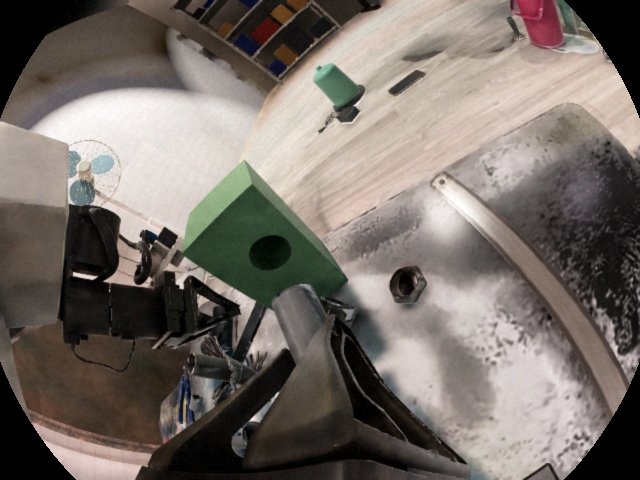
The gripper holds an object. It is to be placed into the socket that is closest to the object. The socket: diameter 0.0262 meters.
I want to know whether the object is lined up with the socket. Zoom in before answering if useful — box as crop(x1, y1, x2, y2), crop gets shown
crop(210, 190, 400, 380)
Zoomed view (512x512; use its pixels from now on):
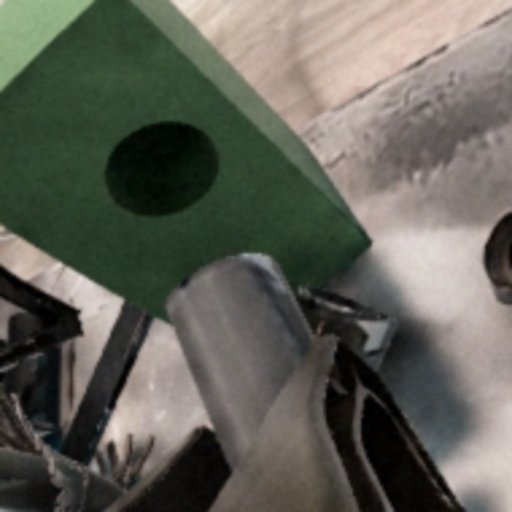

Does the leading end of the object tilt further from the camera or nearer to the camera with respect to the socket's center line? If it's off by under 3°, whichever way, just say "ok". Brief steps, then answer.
If it were straight, the object would be seen about 50° from end-on
It's seen about 63° from end-on
Its rear end leans 63 - 50 = 13° further from the camera, so its leading end points nearer to the camera
So: nearer

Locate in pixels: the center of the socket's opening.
(162, 171)

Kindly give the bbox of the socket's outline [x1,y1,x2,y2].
[104, 121, 218, 216]

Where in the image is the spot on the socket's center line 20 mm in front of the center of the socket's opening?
(183, 230)

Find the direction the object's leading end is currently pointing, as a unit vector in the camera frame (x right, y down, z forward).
[-0.41, -0.70, 0.58]

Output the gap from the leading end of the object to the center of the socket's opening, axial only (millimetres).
36.1 mm

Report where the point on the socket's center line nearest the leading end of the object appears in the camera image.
(204, 288)

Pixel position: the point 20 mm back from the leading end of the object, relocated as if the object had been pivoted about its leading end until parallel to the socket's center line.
(256, 371)

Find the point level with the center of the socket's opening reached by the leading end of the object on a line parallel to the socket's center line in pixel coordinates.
(176, 169)
